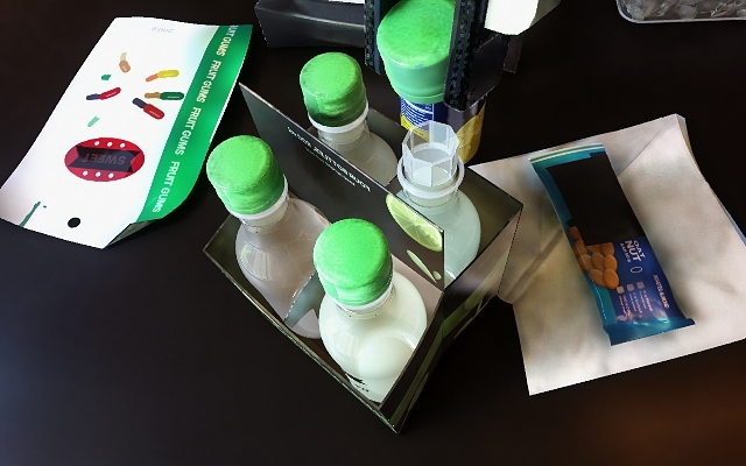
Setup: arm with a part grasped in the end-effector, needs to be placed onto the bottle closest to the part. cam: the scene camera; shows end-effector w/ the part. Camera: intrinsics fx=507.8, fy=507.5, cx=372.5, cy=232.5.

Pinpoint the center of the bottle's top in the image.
[430, 142]
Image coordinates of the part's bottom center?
[431, 67]
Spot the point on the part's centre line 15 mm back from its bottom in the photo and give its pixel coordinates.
[421, 33]
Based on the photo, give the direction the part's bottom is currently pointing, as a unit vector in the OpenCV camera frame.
[0.28, 0.31, 0.91]
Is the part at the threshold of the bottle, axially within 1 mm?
No
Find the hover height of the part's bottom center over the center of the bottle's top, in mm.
36.4 mm
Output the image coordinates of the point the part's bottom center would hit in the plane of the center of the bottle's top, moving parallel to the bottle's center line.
[430, 141]
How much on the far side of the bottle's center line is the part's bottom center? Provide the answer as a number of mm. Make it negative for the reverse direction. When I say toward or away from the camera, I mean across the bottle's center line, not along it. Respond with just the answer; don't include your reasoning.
0.4
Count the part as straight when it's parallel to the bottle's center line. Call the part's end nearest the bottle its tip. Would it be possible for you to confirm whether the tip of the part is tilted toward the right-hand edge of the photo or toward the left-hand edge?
It is tilted toward the right-hand edge.
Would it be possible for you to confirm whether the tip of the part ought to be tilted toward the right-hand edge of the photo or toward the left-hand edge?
It ought to be tilted toward the left-hand edge.
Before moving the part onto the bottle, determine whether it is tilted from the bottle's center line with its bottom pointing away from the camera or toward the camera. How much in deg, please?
Away, 9°
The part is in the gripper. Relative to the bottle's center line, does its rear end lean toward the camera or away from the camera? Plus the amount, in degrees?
Toward, 9°
